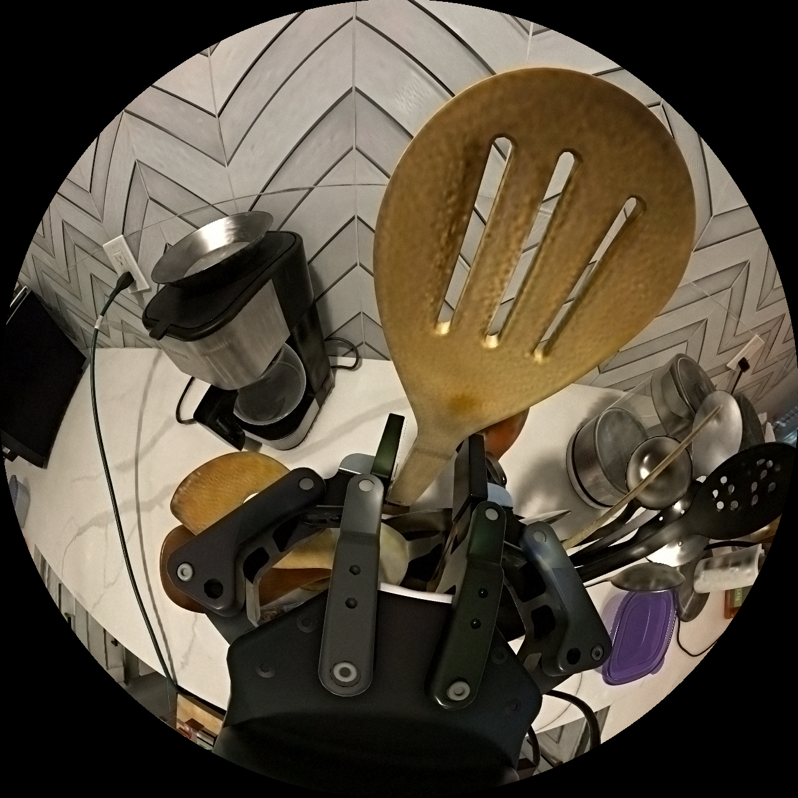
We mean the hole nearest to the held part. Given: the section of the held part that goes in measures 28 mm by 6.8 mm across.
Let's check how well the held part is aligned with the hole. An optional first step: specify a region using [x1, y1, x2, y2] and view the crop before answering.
[350, 450, 450, 550]
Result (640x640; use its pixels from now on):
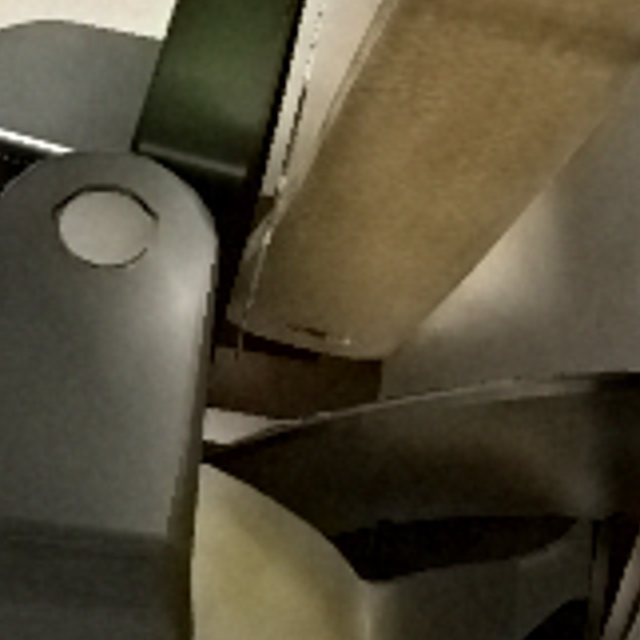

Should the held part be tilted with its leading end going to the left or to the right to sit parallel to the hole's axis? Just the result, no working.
right

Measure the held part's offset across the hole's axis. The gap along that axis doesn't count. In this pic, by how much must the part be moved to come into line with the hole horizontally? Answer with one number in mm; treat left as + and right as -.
+11 mm

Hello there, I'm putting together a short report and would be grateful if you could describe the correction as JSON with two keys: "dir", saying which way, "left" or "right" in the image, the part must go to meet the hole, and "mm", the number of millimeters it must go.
{"dir": "left", "mm": 11}

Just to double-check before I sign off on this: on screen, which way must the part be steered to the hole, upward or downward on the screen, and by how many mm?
Upward, 7 mm

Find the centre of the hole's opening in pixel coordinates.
(236, 320)

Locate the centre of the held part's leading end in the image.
(301, 330)

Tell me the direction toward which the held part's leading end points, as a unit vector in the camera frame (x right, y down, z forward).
[-0.10, 0.50, 0.86]

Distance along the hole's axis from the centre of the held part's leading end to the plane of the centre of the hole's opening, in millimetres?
Hard to tell when looking along the axis: about 10 to 43 mm. A side view would help.

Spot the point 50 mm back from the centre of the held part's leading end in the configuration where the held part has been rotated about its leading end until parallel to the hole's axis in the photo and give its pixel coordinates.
(314, 268)

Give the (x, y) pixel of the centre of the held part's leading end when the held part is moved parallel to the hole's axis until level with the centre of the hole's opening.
(296, 356)
